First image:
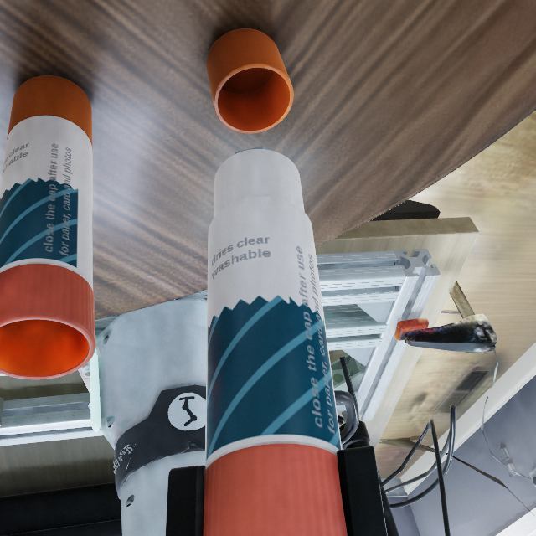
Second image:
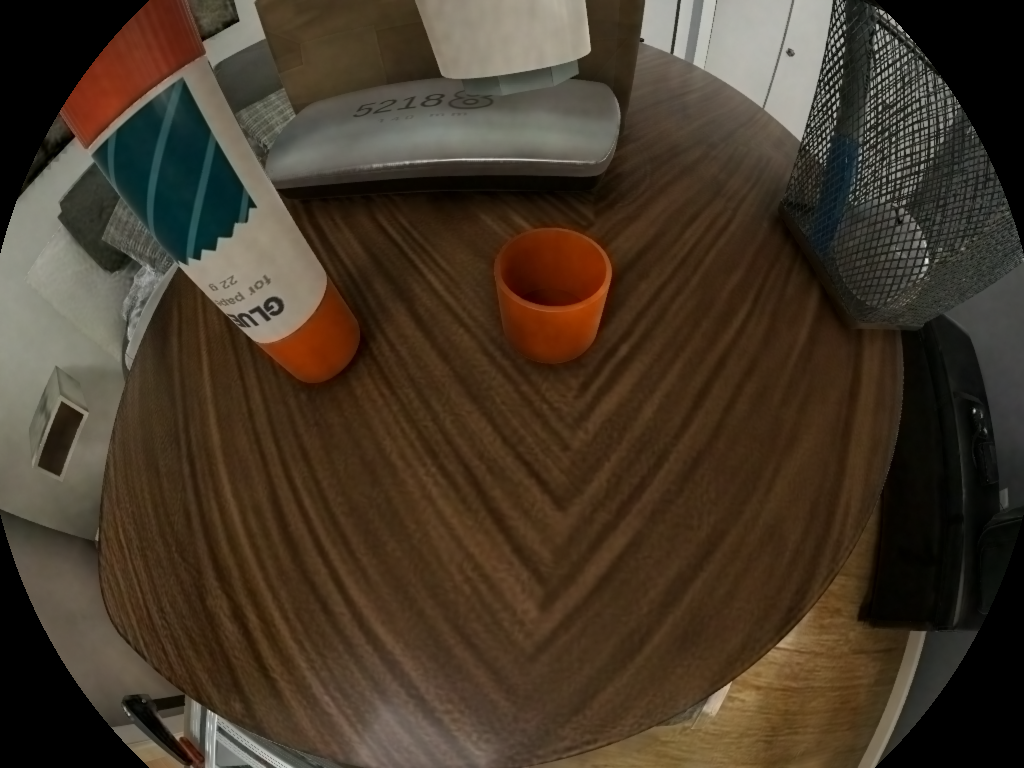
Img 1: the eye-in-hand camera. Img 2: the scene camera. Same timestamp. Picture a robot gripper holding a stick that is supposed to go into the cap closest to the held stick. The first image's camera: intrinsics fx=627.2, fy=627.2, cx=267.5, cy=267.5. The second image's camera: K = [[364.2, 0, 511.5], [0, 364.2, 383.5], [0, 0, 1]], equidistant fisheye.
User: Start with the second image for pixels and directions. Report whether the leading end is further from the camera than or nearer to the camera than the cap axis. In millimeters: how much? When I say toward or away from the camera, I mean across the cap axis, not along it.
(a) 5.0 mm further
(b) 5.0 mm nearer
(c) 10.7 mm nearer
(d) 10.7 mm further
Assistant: a

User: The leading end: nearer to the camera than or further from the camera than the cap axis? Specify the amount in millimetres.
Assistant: 5.0 mm further

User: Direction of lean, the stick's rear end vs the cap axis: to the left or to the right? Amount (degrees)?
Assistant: 8° left

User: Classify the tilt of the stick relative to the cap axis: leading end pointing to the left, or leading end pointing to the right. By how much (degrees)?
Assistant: 8° right
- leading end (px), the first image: (256, 173)
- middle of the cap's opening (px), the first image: (254, 100)
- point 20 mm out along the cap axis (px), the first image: (265, 138)
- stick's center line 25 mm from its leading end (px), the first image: (260, 239)
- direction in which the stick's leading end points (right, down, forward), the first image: [-0.05, -0.76, 0.64]
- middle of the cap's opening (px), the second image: (553, 264)
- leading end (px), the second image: (519, 76)
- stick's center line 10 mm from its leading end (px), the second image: (506, 21)
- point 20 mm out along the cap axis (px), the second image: (556, 190)
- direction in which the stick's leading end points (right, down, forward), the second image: [0.19, 0.42, 0.89]
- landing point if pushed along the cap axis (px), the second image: (527, 249)
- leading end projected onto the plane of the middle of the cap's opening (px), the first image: (234, 89)
